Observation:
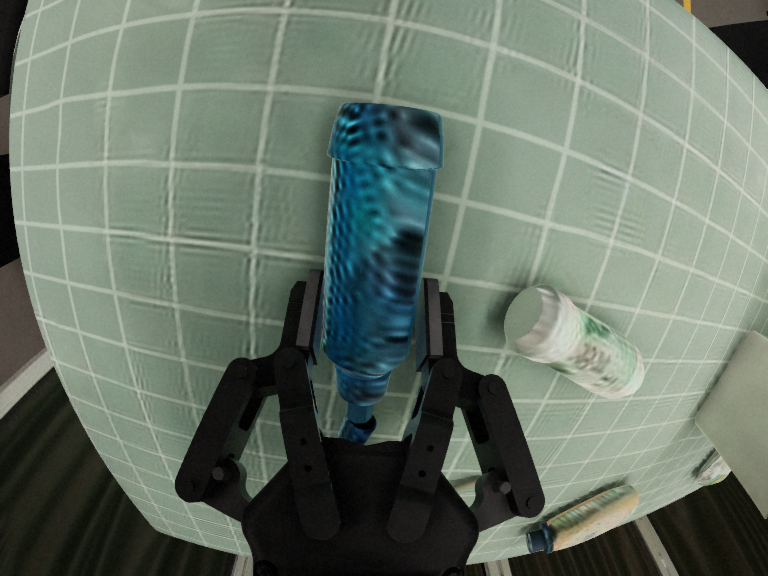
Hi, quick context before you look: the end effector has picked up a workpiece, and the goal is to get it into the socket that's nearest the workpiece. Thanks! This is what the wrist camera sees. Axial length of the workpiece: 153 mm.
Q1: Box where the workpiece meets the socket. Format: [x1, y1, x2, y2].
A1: [320, 340, 430, 450]
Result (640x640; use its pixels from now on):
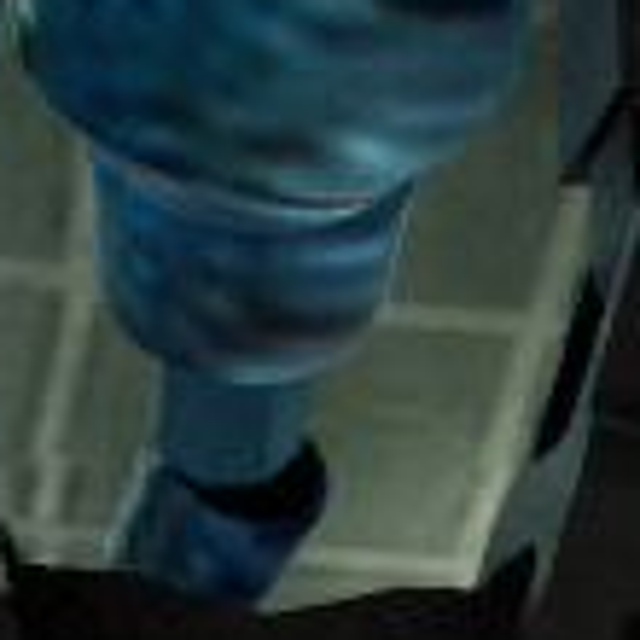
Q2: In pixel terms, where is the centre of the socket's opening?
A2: (244, 457)
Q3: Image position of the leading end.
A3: (226, 431)
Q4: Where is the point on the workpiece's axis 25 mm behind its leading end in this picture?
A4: (243, 249)
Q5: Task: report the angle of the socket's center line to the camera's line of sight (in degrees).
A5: 46.9
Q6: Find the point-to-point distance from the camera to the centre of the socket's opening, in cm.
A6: 19.4 cm
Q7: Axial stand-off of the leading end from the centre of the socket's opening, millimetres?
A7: 3.1 mm
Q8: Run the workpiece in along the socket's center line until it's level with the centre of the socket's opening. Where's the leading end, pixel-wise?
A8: (215, 451)
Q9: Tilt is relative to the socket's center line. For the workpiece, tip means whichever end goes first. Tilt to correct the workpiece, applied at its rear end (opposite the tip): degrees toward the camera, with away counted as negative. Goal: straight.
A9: -9.2°
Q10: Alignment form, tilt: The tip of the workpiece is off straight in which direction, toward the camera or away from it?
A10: The tip is off straight by 9.2° away from the camera.
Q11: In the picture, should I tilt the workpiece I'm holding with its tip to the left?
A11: Yes
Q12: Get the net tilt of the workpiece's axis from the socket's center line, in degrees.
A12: 16.2
